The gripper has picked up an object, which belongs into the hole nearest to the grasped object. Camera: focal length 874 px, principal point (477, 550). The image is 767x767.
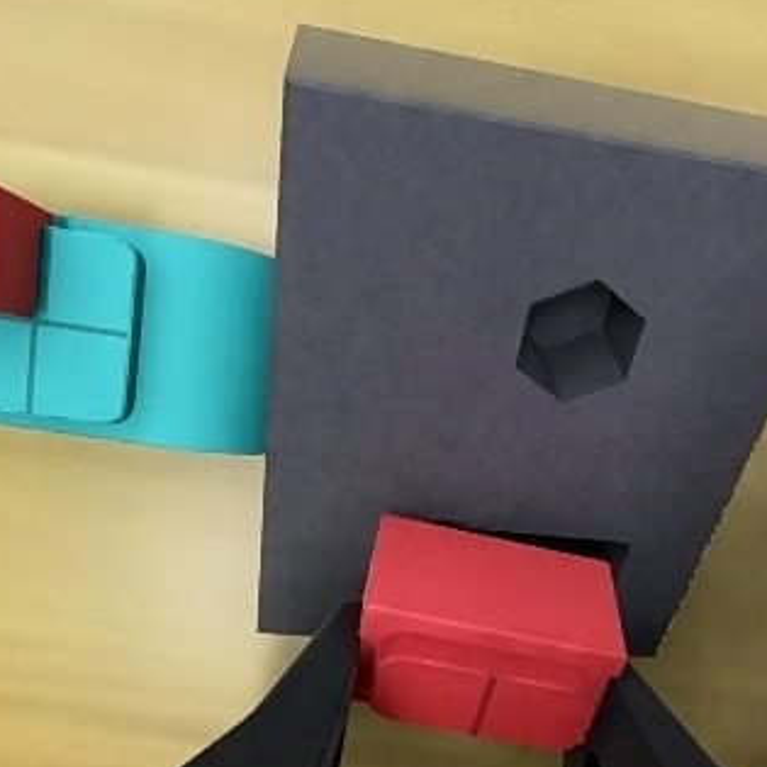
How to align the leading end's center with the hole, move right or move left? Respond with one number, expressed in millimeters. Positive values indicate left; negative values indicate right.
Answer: -4.0

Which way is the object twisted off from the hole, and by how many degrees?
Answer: Clockwise, 3°

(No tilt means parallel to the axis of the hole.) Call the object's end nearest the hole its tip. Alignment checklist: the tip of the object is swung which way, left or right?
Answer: right

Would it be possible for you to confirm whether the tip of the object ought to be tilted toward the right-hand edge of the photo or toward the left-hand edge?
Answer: It ought to be tilted toward the left-hand edge.

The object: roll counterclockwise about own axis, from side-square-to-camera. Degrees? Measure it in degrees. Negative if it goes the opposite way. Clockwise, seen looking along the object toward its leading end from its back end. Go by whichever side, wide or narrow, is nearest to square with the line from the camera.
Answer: -14

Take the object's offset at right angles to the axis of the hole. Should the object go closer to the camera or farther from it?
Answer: Farther

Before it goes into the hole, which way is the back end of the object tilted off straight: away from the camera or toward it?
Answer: The back end is tilted 7° toward the camera.

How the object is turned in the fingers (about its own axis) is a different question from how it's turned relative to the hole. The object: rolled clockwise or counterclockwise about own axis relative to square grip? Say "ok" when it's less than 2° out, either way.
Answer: Clockwise
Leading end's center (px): (484, 582)
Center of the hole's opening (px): (511, 576)
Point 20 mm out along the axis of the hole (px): (531, 679)
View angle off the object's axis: 37°
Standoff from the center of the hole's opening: 5.8 mm
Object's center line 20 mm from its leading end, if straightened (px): (501, 694)
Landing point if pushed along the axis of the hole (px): (479, 555)
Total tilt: 9°
